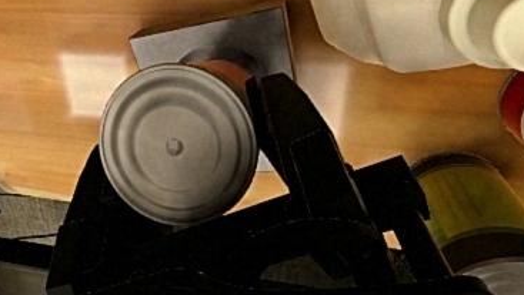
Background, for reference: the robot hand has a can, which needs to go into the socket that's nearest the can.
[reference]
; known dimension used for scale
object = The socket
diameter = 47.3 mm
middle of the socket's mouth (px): (219, 96)
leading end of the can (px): (219, 110)
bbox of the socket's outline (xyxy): [168, 44, 274, 142]
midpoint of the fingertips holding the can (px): (202, 132)
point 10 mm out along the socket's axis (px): (215, 106)
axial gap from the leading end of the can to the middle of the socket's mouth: 9.5 mm
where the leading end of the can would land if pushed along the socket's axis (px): (223, 100)
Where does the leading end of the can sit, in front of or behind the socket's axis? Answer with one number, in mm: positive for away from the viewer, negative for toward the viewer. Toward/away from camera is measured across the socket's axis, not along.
1.2
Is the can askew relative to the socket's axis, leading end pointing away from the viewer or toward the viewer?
away
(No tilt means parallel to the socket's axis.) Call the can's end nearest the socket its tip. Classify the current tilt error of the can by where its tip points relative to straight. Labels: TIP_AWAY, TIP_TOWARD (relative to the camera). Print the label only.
TIP_AWAY
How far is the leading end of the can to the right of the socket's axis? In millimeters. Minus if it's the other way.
2.1
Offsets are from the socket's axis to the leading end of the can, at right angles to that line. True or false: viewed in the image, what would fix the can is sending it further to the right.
False
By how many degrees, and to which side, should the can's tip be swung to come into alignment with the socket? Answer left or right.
7 degrees, left
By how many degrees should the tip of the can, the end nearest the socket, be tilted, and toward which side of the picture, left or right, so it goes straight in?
7° to the left
